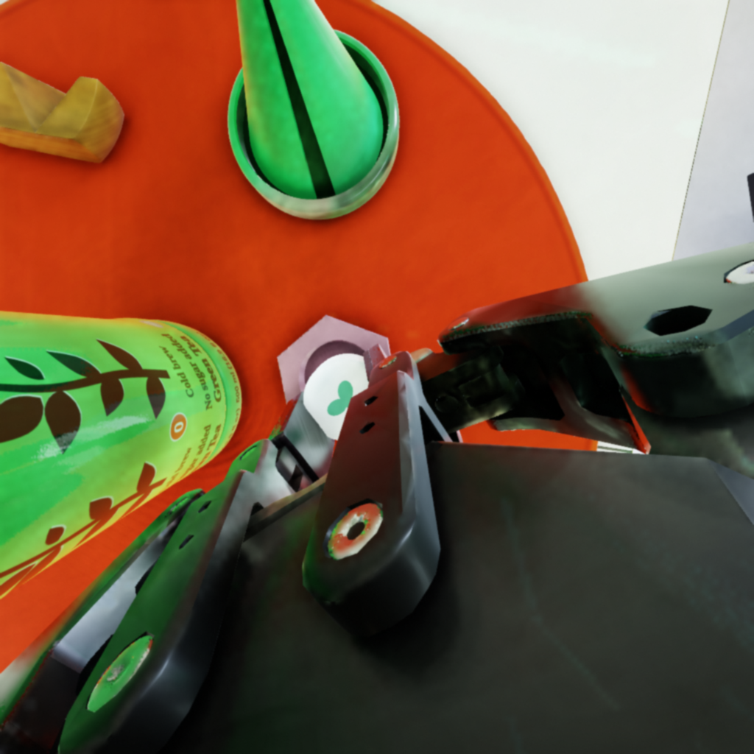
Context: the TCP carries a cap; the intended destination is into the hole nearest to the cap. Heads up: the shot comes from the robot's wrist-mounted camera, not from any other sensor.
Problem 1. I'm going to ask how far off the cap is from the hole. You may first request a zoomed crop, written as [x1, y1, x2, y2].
[270, 300, 430, 460]
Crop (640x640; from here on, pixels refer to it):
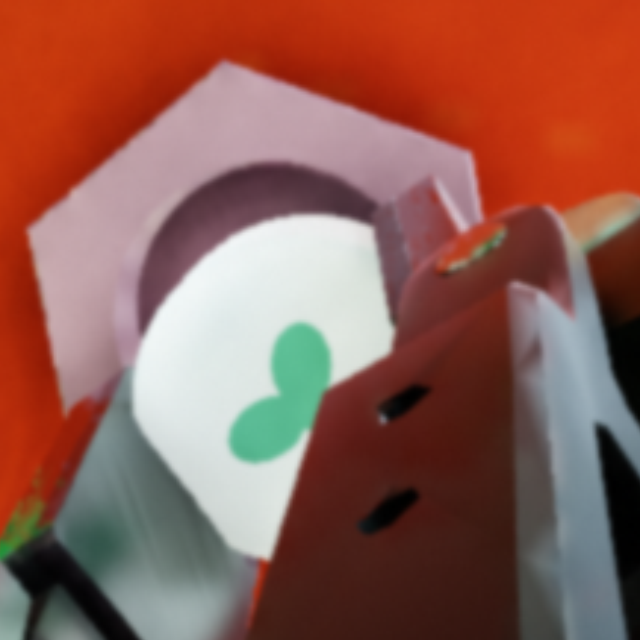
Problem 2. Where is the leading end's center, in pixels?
(314, 365)
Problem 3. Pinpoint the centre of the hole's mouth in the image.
(270, 318)
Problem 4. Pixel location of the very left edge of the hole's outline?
(113, 318)
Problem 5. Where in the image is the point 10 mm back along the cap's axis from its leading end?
(307, 389)
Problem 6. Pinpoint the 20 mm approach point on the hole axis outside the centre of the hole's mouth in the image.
(236, 343)
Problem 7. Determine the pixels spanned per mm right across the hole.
9.8
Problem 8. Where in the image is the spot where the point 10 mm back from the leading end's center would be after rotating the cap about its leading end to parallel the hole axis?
(302, 380)
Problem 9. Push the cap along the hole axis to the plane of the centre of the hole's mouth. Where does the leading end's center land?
(319, 360)
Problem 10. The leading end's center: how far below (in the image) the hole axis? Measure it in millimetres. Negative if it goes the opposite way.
4.2
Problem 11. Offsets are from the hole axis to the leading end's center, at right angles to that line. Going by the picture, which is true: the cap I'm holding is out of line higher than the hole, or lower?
lower
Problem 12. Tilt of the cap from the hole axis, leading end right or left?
left
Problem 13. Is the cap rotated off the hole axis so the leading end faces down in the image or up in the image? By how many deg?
up, 5°
